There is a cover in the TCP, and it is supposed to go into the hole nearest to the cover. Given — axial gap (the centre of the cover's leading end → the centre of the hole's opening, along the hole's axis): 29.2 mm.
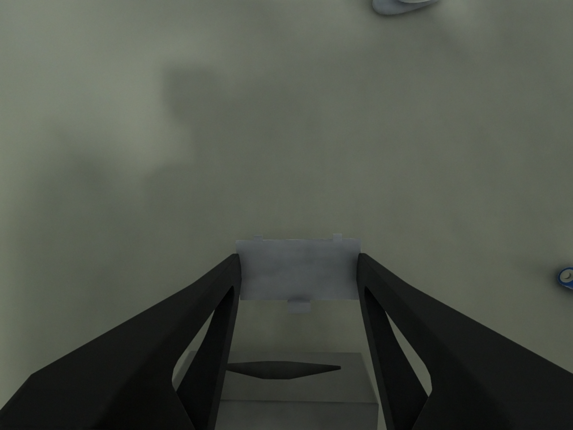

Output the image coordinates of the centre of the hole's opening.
(276, 369)
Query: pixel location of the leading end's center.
(299, 310)
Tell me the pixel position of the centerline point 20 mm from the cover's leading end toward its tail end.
(298, 272)
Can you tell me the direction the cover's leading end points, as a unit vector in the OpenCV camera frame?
[0.03, 0.97, 0.22]
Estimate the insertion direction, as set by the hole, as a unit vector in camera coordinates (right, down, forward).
[0.03, 0.98, 0.22]
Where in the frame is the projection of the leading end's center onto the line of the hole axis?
(274, 317)
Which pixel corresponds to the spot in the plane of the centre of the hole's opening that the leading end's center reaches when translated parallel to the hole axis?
(300, 361)
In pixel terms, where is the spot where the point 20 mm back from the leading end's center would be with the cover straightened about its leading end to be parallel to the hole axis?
(298, 272)
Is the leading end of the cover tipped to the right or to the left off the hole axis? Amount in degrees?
0°
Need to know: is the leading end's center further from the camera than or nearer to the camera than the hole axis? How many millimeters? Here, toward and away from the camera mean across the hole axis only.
4.8 mm further
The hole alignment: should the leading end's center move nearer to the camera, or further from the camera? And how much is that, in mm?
4.8 mm nearer
